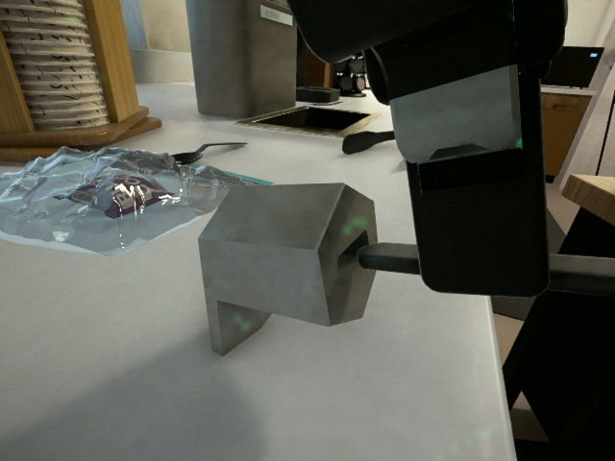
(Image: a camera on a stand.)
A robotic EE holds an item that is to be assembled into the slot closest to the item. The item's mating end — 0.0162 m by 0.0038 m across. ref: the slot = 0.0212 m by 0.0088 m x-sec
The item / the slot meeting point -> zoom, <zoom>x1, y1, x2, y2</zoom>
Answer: <zoom>275, 100, 615, 440</zoom>
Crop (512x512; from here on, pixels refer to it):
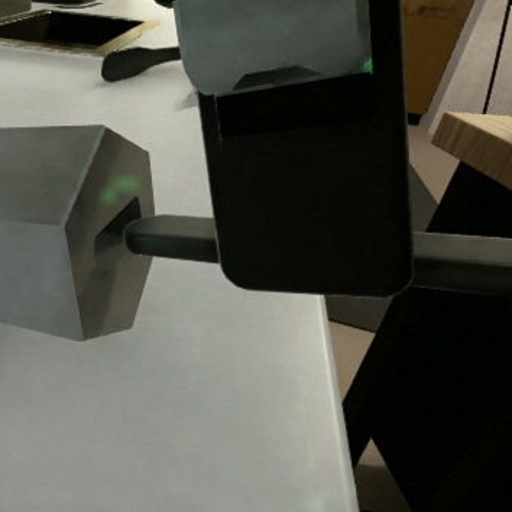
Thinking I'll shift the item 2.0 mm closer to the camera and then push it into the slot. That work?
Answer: No. That move goes the wrong way. Twist the item 11° counterclockwise, as seen from its tail end. Move the item 2.0 mm farther from the camera. Then slide it straight in.
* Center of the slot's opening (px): (120,235)
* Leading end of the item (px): (127,230)
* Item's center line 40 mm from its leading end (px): (400,255)
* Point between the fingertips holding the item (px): (316,257)
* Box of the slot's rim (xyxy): [94, 197, 141, 279]
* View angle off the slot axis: 66°
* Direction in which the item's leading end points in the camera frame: [-0.84, -0.04, 0.54]
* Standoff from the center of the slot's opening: 2.2 mm
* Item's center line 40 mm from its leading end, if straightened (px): (399,257)
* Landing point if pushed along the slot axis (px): (116,229)
